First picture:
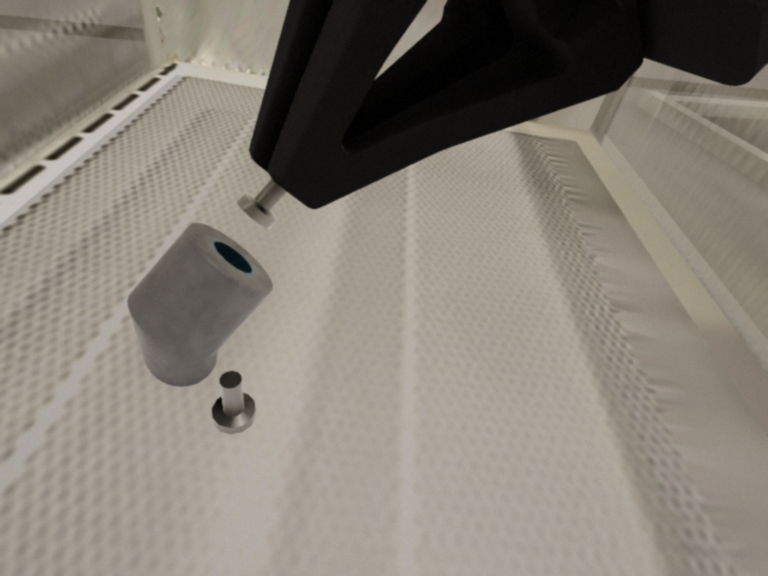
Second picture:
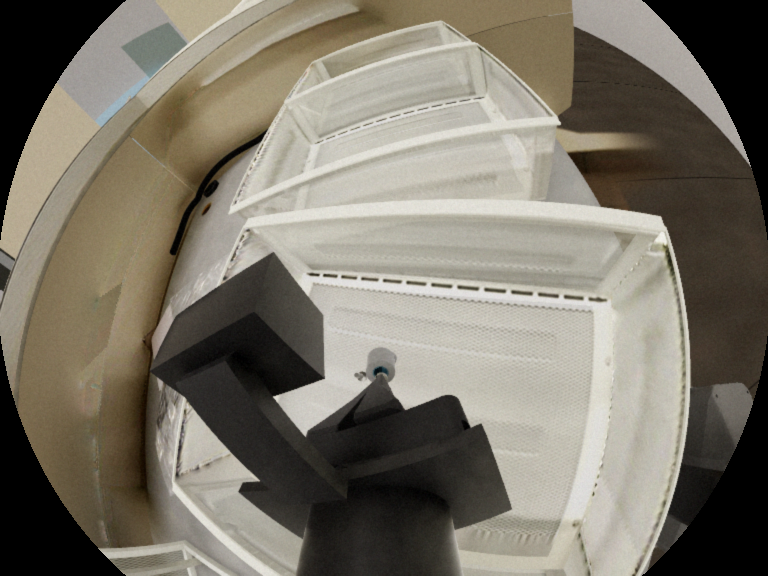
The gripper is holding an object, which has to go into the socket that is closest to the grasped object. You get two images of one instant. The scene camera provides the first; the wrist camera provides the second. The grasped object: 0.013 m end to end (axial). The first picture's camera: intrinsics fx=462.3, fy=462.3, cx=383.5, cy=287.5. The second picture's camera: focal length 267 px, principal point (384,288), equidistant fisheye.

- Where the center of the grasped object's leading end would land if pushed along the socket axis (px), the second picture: (381,370)
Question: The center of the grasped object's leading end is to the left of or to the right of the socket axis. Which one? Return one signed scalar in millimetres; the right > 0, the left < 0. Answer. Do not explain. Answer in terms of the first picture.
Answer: -2.8
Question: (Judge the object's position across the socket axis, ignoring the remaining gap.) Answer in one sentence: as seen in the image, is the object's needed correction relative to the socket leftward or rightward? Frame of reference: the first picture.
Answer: Its needed correction is rightward.
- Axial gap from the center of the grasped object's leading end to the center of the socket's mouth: 10.4 mm
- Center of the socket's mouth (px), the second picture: (380,372)
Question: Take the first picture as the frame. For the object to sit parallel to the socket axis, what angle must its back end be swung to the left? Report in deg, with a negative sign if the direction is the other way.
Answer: -1
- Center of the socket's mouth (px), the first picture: (233,257)
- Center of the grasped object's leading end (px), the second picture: (381,377)
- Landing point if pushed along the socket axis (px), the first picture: (223,248)
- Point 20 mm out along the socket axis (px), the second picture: (380,388)
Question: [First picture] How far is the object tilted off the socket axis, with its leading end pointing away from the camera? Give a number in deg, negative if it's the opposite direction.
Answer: 0
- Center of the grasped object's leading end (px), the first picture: (253,214)
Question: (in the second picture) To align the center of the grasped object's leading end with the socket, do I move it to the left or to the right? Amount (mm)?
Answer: Left, 0.7 mm
